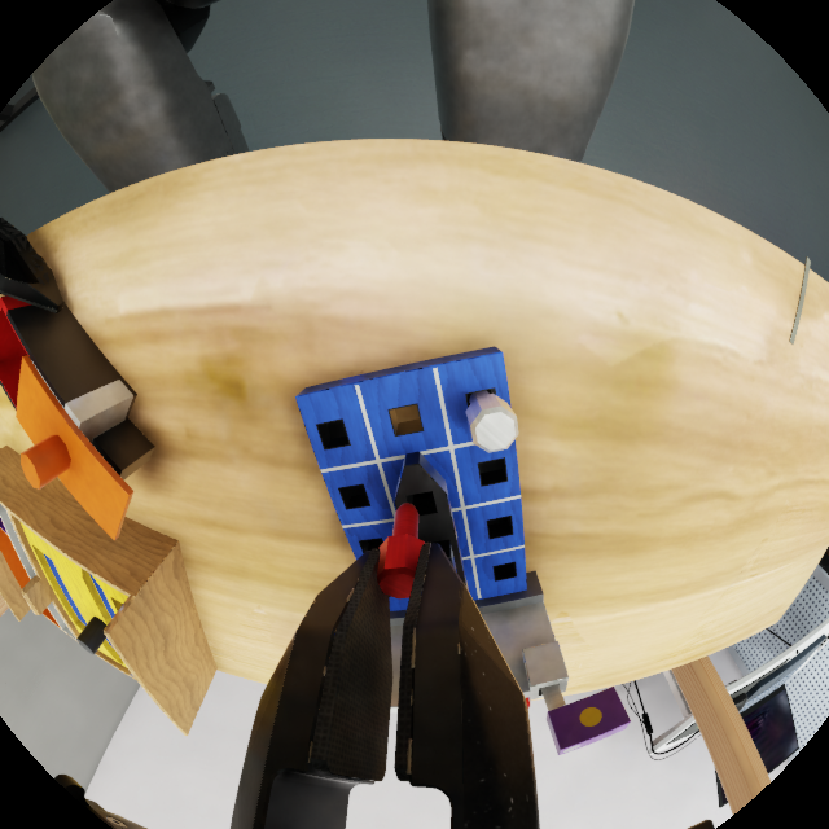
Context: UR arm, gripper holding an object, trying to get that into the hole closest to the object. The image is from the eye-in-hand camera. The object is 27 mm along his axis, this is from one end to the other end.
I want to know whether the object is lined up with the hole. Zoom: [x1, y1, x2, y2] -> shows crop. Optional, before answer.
[320, 470, 490, 640]
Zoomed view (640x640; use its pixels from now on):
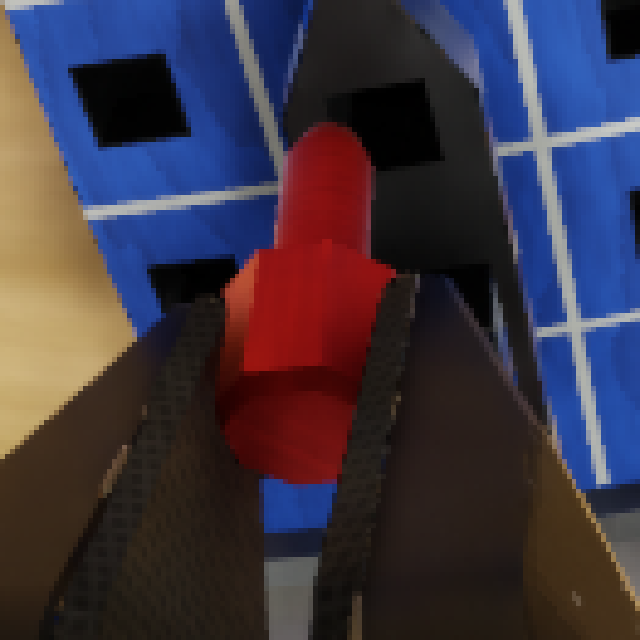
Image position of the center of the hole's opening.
(384, 129)
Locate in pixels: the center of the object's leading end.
(330, 142)
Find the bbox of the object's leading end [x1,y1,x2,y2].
[294, 115, 366, 169]
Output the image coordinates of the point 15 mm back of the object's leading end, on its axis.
(317, 292)
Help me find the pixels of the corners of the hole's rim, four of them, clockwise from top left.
(322, 96), (424, 78), (444, 160), (345, 177)
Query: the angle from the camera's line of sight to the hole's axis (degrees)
34
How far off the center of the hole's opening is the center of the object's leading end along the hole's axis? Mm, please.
2.9 mm
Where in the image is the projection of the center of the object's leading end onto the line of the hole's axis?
(383, 151)
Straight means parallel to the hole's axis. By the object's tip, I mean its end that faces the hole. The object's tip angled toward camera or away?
toward
